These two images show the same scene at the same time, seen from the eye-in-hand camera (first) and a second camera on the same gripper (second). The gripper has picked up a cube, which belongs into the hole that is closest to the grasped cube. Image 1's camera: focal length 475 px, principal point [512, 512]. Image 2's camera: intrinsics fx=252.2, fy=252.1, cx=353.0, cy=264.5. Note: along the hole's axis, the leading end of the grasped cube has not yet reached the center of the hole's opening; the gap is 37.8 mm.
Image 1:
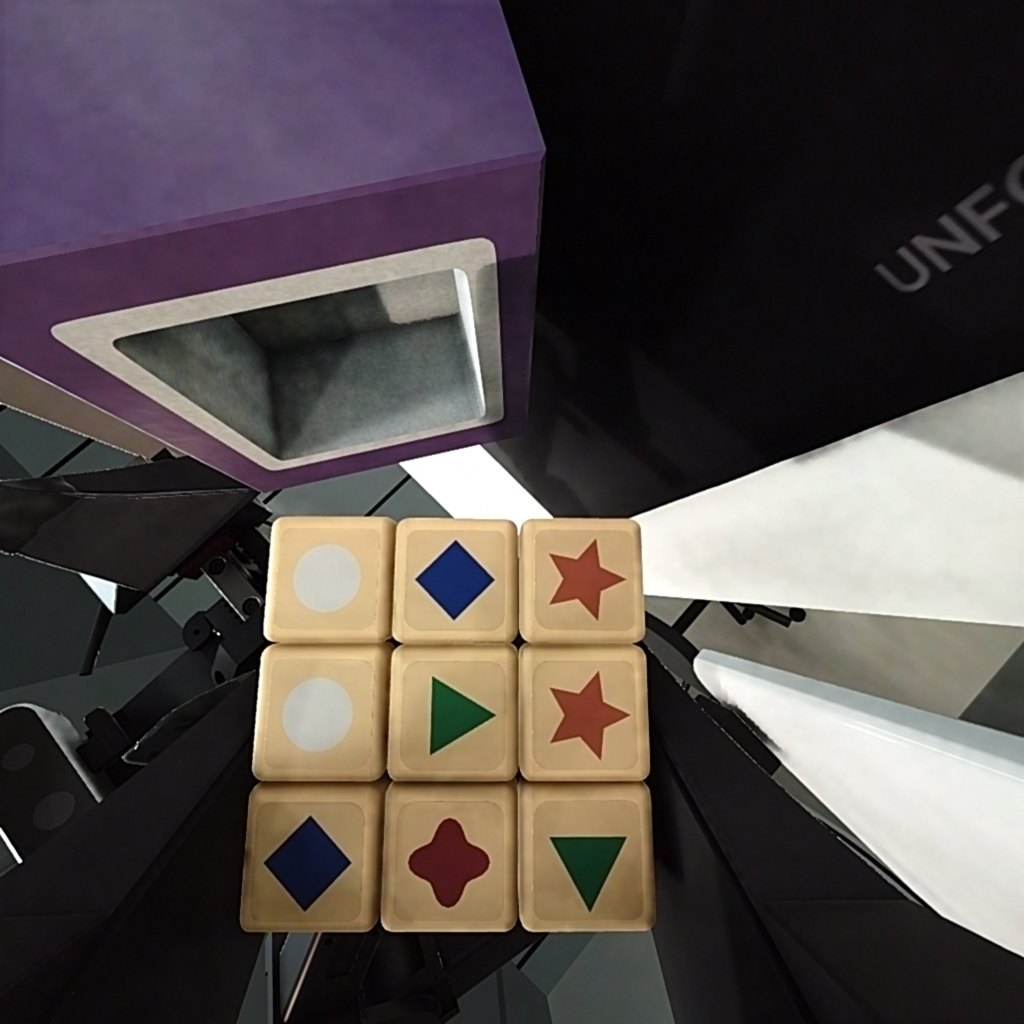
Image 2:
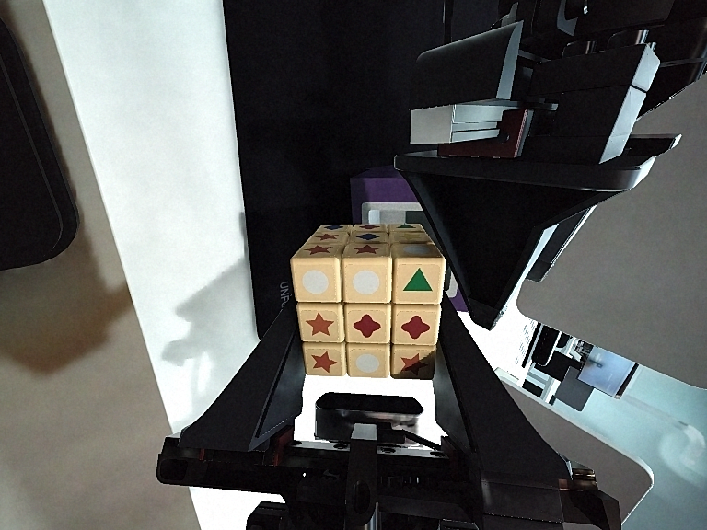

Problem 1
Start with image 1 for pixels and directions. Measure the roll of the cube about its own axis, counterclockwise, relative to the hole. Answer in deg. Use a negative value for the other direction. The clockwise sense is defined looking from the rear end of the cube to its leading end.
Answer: -1
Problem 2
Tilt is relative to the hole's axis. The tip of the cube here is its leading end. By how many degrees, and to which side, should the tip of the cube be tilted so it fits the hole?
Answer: 12° to the left
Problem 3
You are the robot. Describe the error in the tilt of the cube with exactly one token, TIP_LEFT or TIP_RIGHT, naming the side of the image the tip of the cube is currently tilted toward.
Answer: TIP_RIGHT
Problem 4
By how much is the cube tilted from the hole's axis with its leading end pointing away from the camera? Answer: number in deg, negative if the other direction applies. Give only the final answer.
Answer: -6
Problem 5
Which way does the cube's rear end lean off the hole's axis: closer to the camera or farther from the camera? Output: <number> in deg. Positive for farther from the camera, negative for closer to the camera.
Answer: 6
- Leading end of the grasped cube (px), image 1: [470, 534]
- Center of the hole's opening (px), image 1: [348, 389]
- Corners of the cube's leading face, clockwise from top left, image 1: [270, 512], [642, 513], [581, 546], [372, 546]
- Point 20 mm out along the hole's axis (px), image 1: [363, 472]
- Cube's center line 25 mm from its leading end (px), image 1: [468, 656]
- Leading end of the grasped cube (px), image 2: [370, 269]
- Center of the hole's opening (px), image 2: [409, 251]
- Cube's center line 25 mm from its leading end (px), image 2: [369, 288]
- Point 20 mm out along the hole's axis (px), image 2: [405, 263]
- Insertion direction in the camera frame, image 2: [0.31, -0.43, 0.85]
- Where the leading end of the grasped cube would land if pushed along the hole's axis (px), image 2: [383, 246]
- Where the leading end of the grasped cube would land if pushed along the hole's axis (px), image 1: [435, 376]
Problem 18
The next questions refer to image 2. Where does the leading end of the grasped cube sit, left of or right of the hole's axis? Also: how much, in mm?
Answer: 19 mm left
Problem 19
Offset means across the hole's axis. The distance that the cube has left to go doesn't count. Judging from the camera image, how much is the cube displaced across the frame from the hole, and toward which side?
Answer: 19 mm toward the left
